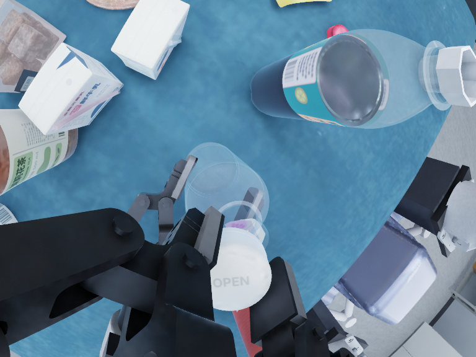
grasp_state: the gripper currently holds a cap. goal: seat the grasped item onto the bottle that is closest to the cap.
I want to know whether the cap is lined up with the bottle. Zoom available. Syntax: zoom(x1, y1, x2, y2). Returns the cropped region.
zoom(130, 160, 290, 320)
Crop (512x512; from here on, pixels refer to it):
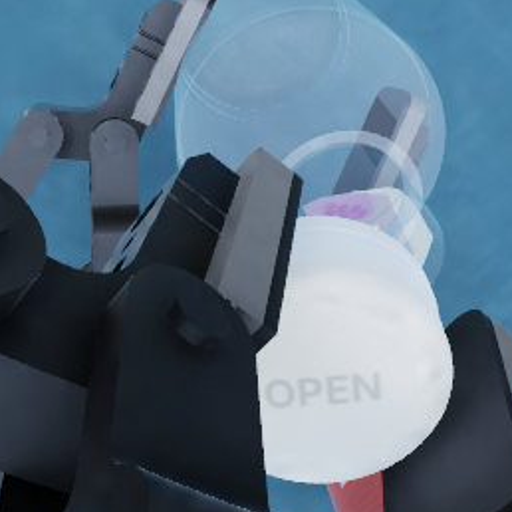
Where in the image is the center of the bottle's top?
[345, 210]
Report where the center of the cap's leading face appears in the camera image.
[317, 323]
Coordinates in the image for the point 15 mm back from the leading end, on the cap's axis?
[322, 381]
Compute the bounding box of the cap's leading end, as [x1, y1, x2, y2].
[200, 215, 435, 417]
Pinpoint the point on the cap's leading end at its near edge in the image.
[275, 221]
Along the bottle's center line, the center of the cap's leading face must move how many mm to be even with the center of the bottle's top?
35 mm
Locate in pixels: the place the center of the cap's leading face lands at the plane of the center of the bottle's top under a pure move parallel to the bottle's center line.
[281, 211]
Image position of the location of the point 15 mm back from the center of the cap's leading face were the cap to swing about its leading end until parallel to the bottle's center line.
[340, 390]
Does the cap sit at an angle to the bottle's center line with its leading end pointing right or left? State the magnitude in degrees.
right, 6°
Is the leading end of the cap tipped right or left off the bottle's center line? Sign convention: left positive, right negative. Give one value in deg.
-6
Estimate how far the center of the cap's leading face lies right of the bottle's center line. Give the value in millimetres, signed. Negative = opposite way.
-11
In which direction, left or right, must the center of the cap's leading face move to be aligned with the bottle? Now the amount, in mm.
right, 11 mm
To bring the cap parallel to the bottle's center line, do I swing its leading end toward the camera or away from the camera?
toward
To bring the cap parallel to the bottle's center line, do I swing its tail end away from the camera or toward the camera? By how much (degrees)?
away, 9°
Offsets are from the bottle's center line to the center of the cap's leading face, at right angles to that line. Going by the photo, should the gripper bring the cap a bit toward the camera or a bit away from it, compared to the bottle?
A bit away from the camera, 5 mm.
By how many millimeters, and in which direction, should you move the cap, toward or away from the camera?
5 mm away from the camera
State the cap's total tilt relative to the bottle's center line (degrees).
11°
